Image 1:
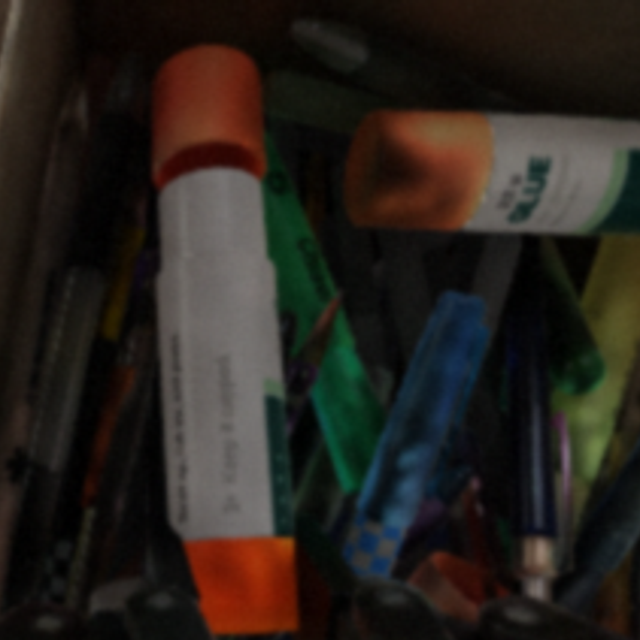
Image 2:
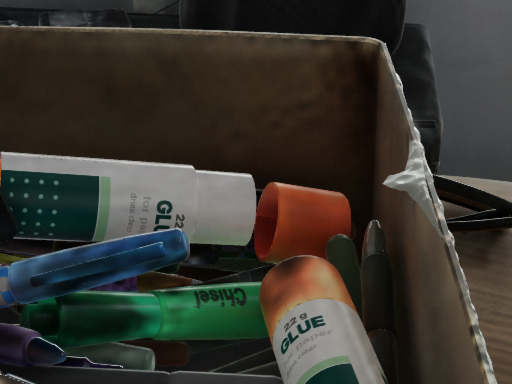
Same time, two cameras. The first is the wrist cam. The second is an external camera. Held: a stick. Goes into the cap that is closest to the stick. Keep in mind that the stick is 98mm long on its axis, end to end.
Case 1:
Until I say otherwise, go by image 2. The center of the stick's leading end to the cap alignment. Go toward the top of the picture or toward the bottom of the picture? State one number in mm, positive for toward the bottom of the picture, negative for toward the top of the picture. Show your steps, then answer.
Leading end at (246,209), cap at (266,221)
Gap along the axis ≈ 7.5 mm
Pushed straight in, it lands at (268,212)
Its miss has a component of 9.1 px toward the top of the picture
Scale that way ≈ 3.06 px/mm
Offset = 9.1 / 3.06 = 3.0 mm
Final answer: 3.0
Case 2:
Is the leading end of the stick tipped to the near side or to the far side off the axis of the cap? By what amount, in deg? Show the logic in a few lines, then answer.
If it were straight, the stick would be seen about 74° from end-on
It's seen about 74° from end-on
Its back end leans 74 - 74 = 0°
Final answer: 0°
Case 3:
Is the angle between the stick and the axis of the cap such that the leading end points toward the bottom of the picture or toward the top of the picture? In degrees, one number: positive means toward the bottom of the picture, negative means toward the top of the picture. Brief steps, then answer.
Leading end at (246,209)
50 mm back along its center line: (92,200)
If it were straight, that would be at (94,188)
The difference has a component of 12.0 px toward the bottom of the picture
At about 3.19 px/mm, that's 12.0 / 3.19 = 3.8 mm
Its back end leans asin(3.8 / 50) = 4° that way, so its leading end points toward the top of the picture
Final answer: -4
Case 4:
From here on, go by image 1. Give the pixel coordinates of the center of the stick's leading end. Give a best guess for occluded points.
(209,196)
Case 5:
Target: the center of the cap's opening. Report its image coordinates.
(208,175)
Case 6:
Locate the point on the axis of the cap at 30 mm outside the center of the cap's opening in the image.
(213,292)
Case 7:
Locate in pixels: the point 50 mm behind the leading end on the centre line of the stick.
(223,407)
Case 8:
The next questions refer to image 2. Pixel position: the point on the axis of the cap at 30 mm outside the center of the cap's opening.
(177,209)
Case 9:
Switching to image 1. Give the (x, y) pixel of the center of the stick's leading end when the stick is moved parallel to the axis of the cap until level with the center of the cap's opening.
(208,167)
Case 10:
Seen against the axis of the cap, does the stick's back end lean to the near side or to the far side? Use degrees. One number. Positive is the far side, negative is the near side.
4
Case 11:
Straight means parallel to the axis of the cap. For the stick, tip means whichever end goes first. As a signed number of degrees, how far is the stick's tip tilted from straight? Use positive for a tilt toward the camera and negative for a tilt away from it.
+4°
